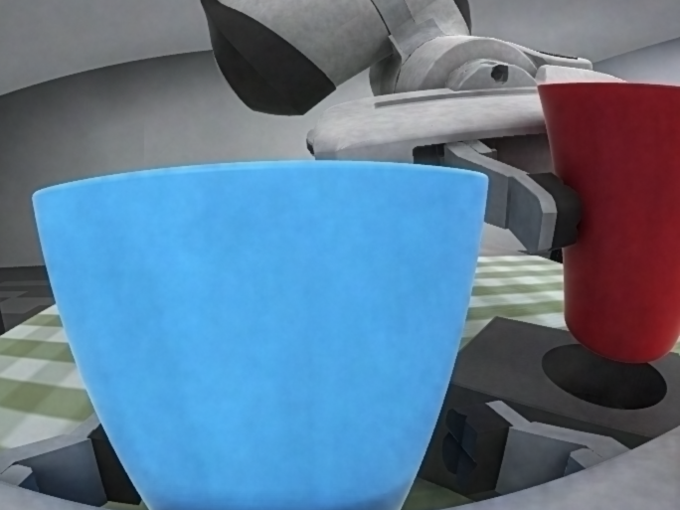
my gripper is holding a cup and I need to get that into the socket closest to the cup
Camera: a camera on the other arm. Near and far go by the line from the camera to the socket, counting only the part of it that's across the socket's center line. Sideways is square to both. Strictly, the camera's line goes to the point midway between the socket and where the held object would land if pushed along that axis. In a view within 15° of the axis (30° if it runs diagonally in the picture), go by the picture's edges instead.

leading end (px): [620, 324]
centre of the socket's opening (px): [605, 371]
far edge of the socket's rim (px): [611, 347]
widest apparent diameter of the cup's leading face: 115 px
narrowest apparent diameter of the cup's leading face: 68 px
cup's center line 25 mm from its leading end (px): [632, 261]
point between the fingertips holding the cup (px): [647, 215]
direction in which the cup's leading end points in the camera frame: [0.21, 0.90, 0.38]
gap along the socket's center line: 18.4 mm
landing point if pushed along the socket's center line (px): [609, 370]

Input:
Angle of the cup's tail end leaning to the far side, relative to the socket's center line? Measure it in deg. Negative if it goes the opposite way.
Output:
-15

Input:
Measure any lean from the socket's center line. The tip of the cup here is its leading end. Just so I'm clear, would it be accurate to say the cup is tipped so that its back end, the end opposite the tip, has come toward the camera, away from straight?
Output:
Yes
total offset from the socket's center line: 2.4 mm
